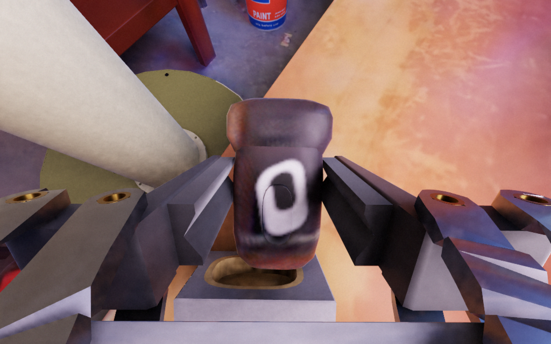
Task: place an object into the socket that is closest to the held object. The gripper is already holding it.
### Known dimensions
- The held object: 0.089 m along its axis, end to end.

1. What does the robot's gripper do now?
Shift the object 11.4 mm to the left and 6.0 mm toward the viewer. Then push it straight in.
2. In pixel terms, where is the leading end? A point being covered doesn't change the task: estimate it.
(275, 262)
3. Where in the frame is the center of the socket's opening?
(255, 269)
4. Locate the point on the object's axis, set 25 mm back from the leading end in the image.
(276, 220)
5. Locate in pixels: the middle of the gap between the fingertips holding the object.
(277, 174)
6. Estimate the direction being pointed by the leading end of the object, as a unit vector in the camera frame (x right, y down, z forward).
[-0.03, 0.99, 0.10]
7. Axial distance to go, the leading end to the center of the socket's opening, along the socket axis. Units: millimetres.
0.4 mm
